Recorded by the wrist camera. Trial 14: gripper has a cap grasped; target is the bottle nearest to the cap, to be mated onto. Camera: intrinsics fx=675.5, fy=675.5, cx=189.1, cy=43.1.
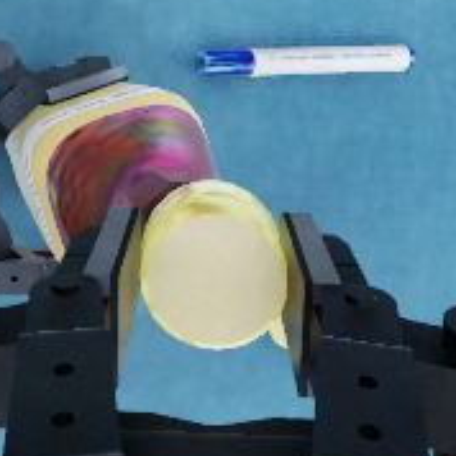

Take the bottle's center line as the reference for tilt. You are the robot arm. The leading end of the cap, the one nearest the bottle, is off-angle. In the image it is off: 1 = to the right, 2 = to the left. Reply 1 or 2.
1

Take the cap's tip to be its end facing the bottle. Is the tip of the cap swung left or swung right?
It's swung right.

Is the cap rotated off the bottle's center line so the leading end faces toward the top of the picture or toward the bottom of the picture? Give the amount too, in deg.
0 degrees
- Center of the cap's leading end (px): [210, 247]
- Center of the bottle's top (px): [186, 231]
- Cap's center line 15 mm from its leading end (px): [211, 267]
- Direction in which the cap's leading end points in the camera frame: [0.02, 0.01, 1.00]
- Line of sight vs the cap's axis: 16 degrees
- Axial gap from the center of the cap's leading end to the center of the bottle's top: 16 mm
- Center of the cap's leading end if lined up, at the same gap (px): [207, 247]
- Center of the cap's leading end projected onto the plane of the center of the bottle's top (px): [188, 230]
